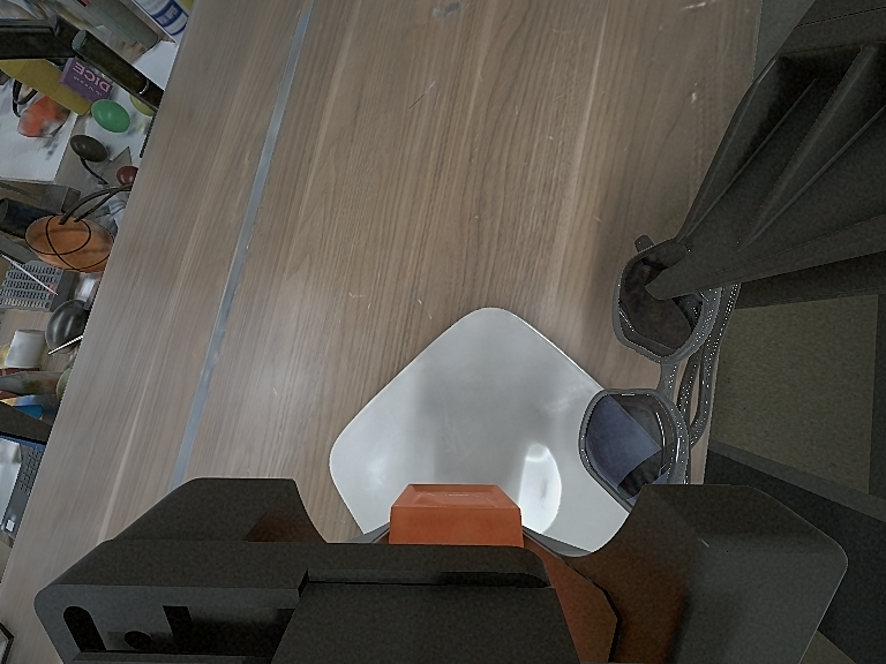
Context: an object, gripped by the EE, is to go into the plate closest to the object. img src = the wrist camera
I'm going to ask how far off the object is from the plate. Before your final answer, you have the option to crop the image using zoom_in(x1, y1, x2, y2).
zoom_in(240, 154, 750, 664)
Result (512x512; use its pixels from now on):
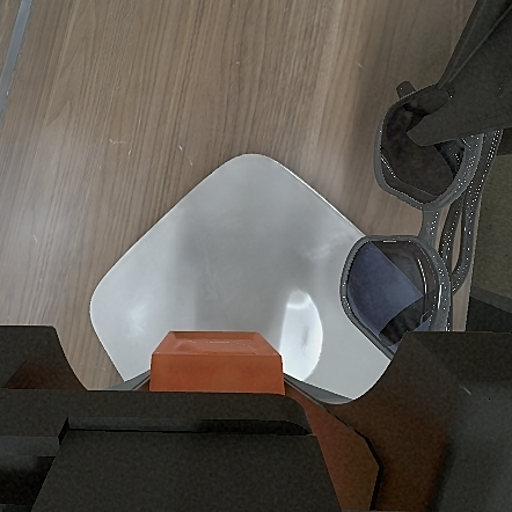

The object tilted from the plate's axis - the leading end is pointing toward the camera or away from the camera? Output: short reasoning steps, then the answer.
Leading end at (214, 385)
10 mm back along its center line: (214, 392)
If it were straight, that would be at (209, 397)
The difference has a component of 5.8 px toward the camera
At about 1.97 px/mm, that's 5.8 / 1.97 = 2.9 mm
Its back end leans asin(2.9 / 10) = 17° that way, so its leading end points away from the camera
Answer: away

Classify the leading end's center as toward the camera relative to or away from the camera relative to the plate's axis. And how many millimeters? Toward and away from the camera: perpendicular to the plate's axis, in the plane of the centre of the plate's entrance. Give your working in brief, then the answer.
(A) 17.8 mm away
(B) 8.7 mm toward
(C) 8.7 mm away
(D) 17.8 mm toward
Leading end at (214, 385), plate at (247, 327)
Gap along the axis ≈ 46.8 mm
Pushed straight in, it lands at (228, 345)
Its miss has a component of 24.9 px away from the camera
Scale that way ≈ 1.4 px/mm
Offset = 24.9 / 1.4 = 17.8 mm
Answer: A

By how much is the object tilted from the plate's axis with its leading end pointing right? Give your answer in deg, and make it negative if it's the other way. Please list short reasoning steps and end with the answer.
Leading end at (214, 385)
10 mm back along its center line: (214, 392)
If it were straight, that would be at (209, 397)
The difference has a component of 3.1 px right
At about 2.02 px/mm, that's 3.1 / 2.02 = 1.5 mm
Its back end leans asin(1.5 / 10) = 9° that way, so its leading end points left
Answer: -9

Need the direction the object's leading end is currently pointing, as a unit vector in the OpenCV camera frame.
[0.02, 0.37, 0.93]

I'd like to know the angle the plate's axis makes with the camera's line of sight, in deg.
22°

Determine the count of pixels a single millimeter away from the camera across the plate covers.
1.4

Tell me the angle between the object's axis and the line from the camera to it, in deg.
17°
